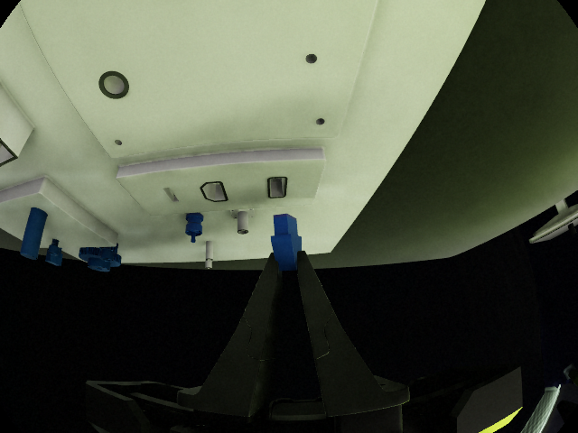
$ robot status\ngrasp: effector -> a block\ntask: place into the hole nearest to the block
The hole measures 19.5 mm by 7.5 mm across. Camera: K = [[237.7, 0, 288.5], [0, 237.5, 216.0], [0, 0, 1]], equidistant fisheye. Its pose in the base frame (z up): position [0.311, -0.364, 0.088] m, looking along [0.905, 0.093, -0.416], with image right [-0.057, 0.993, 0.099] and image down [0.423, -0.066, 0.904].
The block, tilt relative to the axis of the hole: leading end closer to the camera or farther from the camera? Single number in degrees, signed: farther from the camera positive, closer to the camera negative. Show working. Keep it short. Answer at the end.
Leading end at (285, 216)
20 mm back along its center line: (288, 257)
If it were straight, that would be at (289, 256)
The difference has a component of 2.9 px farther from the camera
At about 0.54 px/mm, that's 2.9 / 0.54 = 5.4 mm
Its tail end leans asin(5.4 / 20) = 16° that way, so its leading end points closer to the camera
=> -16
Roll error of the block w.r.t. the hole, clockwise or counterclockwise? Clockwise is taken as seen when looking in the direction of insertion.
counterclockwise
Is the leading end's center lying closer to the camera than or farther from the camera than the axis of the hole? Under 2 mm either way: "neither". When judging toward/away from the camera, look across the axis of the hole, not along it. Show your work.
Leading end at (285, 216), hole at (277, 188)
Gap along the axis ≈ 24.2 mm
Pushed straight in, it lands at (281, 175)
Its miss has a component of 11.7 px closer to the camera
Scale that way ≈ 0.97 px/mm
Offset = 11.7 / 0.97 = 12.1 mm
=> closer
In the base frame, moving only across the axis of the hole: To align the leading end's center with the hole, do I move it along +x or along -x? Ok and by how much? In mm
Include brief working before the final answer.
Move right ≈ -2.9 mm, along [-0.07, 1.00, 0.00]
Move farther from the camera ≈ 12.0 mm, along [1.00, 0.07, 0.00]
x: -2.9 × -0.07 + 12.0 × 1.0 = 12.2 mm
=> +x, 12.2 mm
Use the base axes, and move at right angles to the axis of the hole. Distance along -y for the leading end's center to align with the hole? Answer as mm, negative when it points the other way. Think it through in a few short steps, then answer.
Move right ≈ -2.9 mm, along [-0.07, 1.00, 0.00]
Move farther from the camera ≈ 12.0 mm, along [1.00, 0.07, 0.00]
y: -2.9 × 1.0 + 12.0 × 0.07 = -2.1 mm
=> +2.1
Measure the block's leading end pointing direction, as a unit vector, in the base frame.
[-0.26, 0.00, -0.96]
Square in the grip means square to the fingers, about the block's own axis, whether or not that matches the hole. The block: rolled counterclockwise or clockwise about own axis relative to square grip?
counterclockwise
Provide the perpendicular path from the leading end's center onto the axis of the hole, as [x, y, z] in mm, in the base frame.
[12.2, -2.0, 0.0]
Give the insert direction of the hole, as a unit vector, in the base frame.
[0.00, 0.00, -1.00]
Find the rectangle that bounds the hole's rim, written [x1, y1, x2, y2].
[270, 178, 284, 196]
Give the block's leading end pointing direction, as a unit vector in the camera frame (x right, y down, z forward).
[-0.08, -0.98, 0.16]
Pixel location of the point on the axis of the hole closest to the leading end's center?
(280, 226)
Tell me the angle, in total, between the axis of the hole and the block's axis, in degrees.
15°
